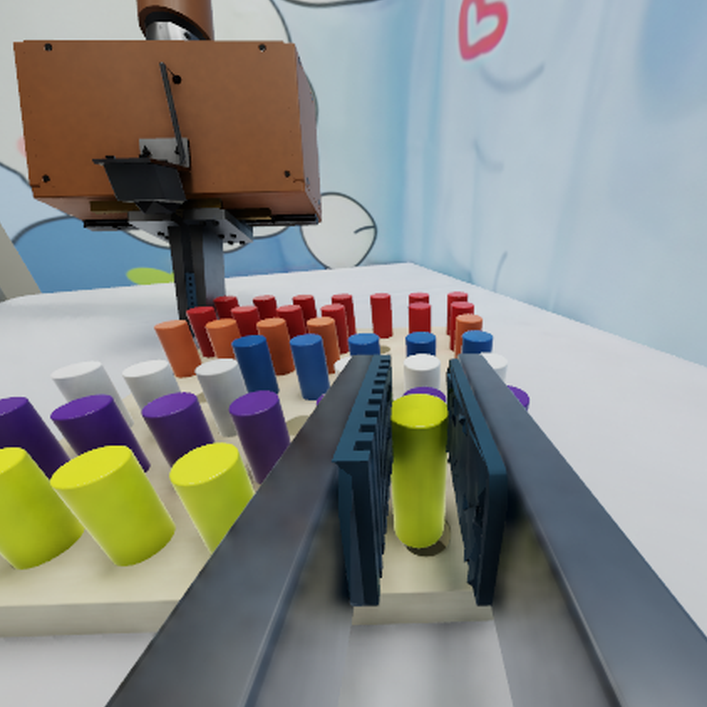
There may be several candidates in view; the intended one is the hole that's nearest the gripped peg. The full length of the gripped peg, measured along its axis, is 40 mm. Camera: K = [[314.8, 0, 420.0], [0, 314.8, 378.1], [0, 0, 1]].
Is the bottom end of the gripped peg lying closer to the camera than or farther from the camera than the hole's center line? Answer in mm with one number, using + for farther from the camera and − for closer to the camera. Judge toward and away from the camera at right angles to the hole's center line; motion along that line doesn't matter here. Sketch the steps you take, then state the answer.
Bottom at (419, 525), hole at (425, 532)
Gap along the axis ≈ 0.4 mm
Pushed straight in, it lands at (419, 526)
Its miss has a component of 5.5 px farther from the camera
Scale that way ≈ 3.14 px/mm
Offset = 5.5 / 3.14 = 1.8 mm
=> 1.8
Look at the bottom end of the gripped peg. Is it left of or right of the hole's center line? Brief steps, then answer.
Bottom at (419, 525), hole at (425, 532)
Gap along the axis ≈ 0.4 mm
Pushed straight in, it lands at (419, 526)
Its miss has a component of 6.6 px left
Scale that way ≈ 3.48 px/mm
Offset = 6.6 / 3.48 = 1.9 mm
=> Left
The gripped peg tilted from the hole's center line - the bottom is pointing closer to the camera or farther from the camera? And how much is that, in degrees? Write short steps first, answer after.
If it were straight, the gripped peg would be seen about 36° from end-on
It's seen about 37° from end-on
Its top leans 37 - 36 = 1° farther from the camera, so its bottom points closer to the camera
=> 1° closer
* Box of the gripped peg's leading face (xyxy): [394, 505, 444, 549]
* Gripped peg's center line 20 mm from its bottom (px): (418, 474)
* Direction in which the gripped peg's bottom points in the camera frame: [0.00, 0.89, 0.46]
